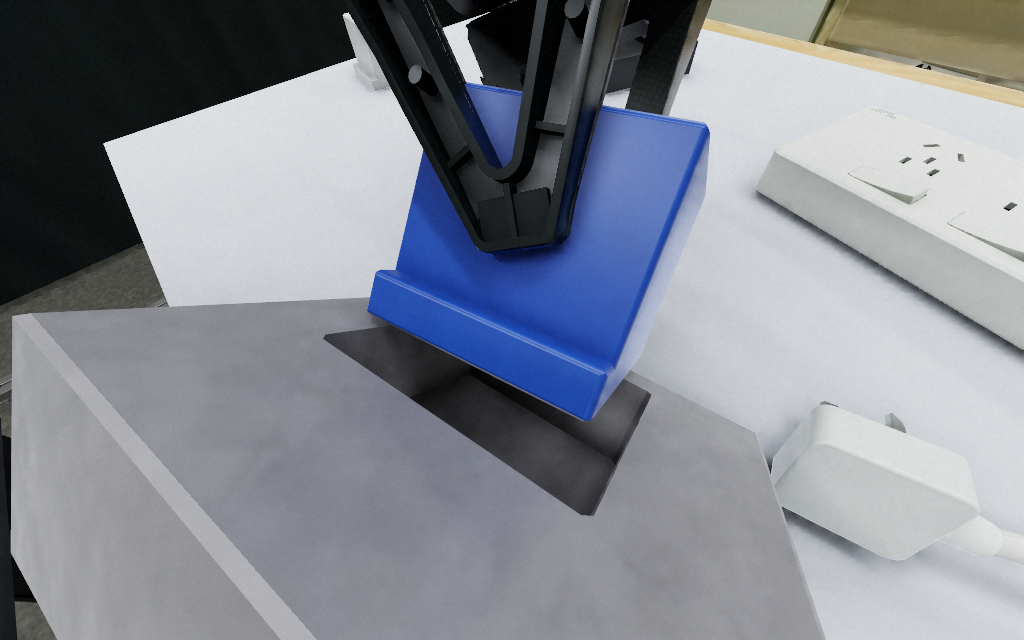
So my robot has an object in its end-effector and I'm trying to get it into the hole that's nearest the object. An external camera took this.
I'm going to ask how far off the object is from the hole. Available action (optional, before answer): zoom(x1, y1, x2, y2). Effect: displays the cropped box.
zoom(60, 30, 670, 640)
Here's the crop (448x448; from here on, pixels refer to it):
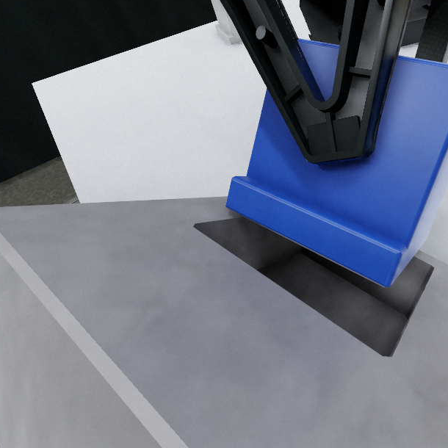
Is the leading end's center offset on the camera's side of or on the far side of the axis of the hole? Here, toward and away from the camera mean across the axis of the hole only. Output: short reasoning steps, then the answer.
Leading end at (341, 228), hole at (337, 250)
Gap along the axis ≈ 2.5 mm
Pushed straight in, it lands at (338, 235)
Its miss has a component of 14.3 px away from the camera
Scale that way ≈ 1.18 px/mm
Offset = 14.3 / 1.18 = 12.1 mm
So: far side
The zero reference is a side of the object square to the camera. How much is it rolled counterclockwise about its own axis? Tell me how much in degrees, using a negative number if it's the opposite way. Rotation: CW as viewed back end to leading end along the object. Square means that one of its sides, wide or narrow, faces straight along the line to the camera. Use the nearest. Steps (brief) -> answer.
Across its leading end, its midline runs from (283, 202) to (412, 259)
Square to the camera, that would run from (272, 204) to (412, 251)
So it's rolled about 20° clockwise
So: -20
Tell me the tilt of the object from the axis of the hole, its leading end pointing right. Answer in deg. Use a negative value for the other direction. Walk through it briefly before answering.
Leading end at (341, 228)
20 mm back along its center line: (362, 165)
If it were straight, that would be at (365, 167)
The difference has a component of 3.8 px left
At about 3.41 px/mm, that's 3.8 / 3.41 = 1.1 mm
Its back end leans asin(1.1 / 20) = 3° that way, so its leading end points right
So: 3
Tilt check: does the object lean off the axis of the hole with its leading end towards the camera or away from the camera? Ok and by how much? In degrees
towards, 1°
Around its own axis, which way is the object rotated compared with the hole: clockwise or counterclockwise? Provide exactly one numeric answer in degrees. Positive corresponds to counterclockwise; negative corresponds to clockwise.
1
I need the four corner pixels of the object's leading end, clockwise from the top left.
(221, 207), (320, 198), (425, 242), (387, 292)
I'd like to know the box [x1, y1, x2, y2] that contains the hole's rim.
[189, 206, 435, 361]
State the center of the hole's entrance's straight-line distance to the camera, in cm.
7.8 cm
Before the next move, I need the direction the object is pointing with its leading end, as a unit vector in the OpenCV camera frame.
[-0.29, 0.93, 0.24]
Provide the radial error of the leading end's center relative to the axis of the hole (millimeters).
12.2 mm
